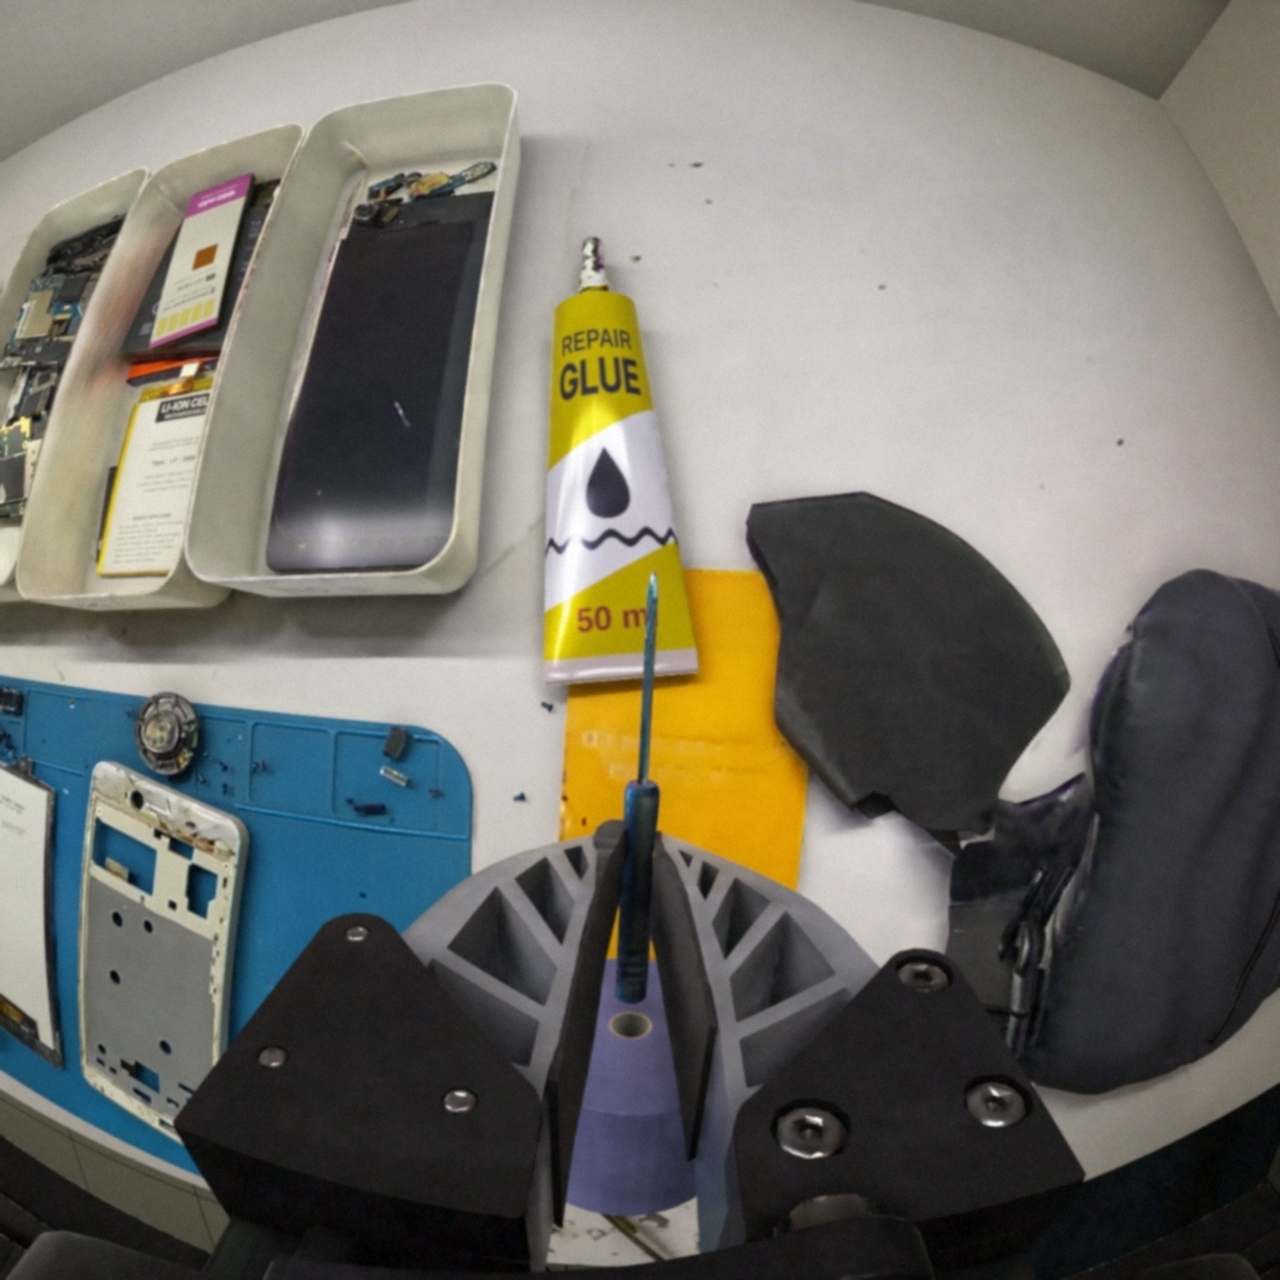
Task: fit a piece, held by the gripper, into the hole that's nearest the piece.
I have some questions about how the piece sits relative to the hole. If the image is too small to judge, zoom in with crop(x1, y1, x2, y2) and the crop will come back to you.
crop(490, 870, 730, 1110)
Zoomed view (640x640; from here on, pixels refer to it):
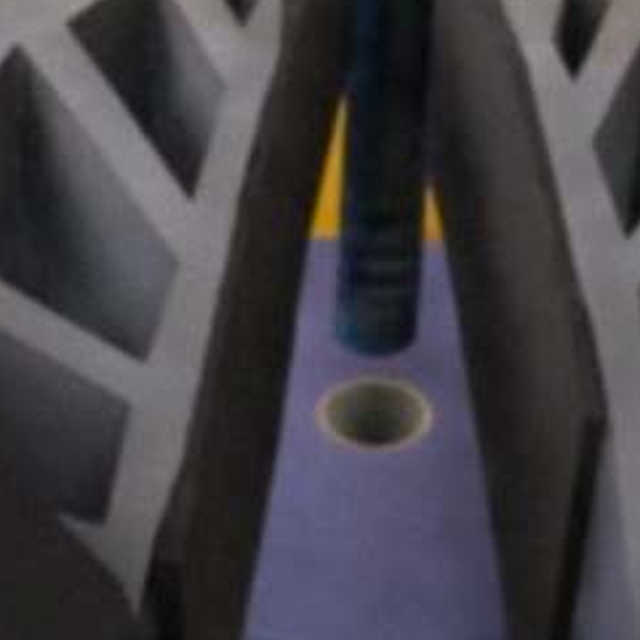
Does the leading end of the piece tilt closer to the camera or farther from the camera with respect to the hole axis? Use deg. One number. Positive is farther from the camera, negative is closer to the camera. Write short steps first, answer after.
If it were straight, the piece would be seen about 51° from end-on
It's seen about 54° from end-on
Its rear end leans 54 - 51 = 3° farther from the camera, so its leading end points closer to the camera
Answer: -3
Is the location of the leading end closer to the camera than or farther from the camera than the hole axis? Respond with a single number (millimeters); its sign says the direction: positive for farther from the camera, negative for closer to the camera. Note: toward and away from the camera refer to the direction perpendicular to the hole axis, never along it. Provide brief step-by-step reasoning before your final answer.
Leading end at (375, 337), hole at (374, 413)
Gap along the axis ≈ 7.5 mm
Pushed straight in, it lands at (370, 410)
Its miss has a component of 2.7 px farther from the camera
Scale that way ≈ 8.34 px/mm
Offset = 2.7 / 8.34 = 0.3 mm
Answer: 0.3
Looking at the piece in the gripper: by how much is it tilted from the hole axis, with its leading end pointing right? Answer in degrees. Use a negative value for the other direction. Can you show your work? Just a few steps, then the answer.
Leading end at (375, 337)
20 mm back along its center line: (388, 108)
If it were straight, that would be at (388, 115)
The difference has a component of 0.9 px left
At about 14.62 px/mm, that's 0.9 / 14.62 = 0.1 mm
Its rear end leans asin(0.1 / 20) = 0° that way
Answer: 0
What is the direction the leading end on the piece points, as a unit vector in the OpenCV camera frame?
[-0.05, 0.99, 0.09]
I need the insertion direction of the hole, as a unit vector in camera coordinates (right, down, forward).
[-0.05, 0.99, 0.14]
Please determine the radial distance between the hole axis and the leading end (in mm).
0.4
